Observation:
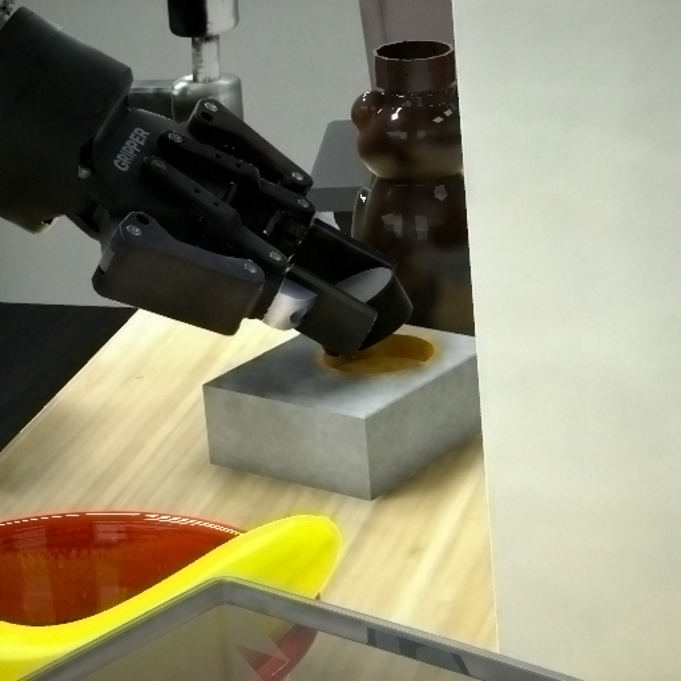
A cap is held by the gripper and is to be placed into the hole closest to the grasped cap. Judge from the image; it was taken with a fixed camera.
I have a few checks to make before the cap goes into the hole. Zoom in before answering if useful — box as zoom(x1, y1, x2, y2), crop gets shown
zoom(230, 220, 480, 470)
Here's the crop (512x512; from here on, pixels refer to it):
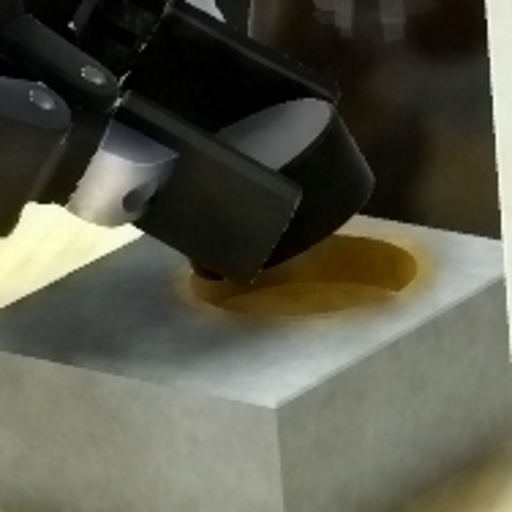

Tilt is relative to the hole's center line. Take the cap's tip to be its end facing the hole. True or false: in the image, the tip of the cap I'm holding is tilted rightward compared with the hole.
True

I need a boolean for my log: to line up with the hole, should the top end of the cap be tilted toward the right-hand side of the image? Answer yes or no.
yes

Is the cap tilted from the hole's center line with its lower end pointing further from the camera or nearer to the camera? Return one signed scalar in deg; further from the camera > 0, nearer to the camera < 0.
1

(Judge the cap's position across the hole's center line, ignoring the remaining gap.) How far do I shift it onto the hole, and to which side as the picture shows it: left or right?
3.0 mm to the right

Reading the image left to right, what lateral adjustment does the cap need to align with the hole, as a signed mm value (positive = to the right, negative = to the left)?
+3.0 mm

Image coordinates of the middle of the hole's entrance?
(303, 274)

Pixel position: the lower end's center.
(283, 224)

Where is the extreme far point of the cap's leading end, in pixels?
(280, 188)

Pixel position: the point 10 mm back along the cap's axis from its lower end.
(260, 180)

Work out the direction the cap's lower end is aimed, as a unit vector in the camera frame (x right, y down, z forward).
[0.45, 0.83, 0.33]

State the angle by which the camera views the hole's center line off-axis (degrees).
70

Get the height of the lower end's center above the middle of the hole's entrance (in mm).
10.5

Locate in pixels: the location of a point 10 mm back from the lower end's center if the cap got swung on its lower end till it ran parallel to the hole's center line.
(280, 174)

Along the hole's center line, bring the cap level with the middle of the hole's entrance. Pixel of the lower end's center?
(287, 275)
